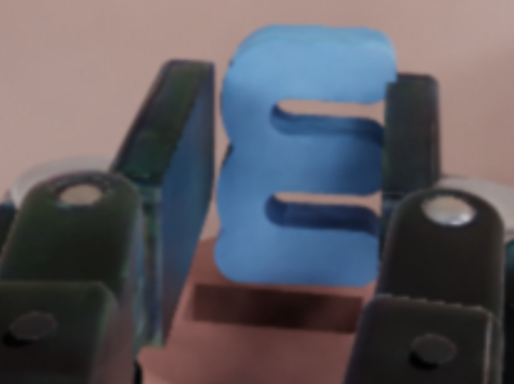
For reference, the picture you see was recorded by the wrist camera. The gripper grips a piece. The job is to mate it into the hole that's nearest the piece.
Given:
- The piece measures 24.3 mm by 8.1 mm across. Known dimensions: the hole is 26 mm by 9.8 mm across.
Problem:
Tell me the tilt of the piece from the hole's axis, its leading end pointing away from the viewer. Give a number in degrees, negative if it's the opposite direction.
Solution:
-1.4

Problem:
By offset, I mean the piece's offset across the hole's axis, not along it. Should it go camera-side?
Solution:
No.

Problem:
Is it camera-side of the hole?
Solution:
Yes.

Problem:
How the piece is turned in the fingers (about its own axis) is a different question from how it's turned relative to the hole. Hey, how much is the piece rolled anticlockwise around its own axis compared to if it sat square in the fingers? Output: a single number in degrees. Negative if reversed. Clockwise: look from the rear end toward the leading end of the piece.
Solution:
1.1
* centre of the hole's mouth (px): (274, 308)
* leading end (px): (297, 272)
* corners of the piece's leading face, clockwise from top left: (226, 253), (371, 263), (371, 292), (219, 282)
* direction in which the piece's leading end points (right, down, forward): [-0.07, 0.98, 0.21]
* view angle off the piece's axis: 60.5°
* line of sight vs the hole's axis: 57.4°
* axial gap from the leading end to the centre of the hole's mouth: 7.0 mm
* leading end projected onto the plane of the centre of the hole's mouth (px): (295, 315)
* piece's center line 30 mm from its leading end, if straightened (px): (308, 79)
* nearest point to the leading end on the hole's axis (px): (277, 266)
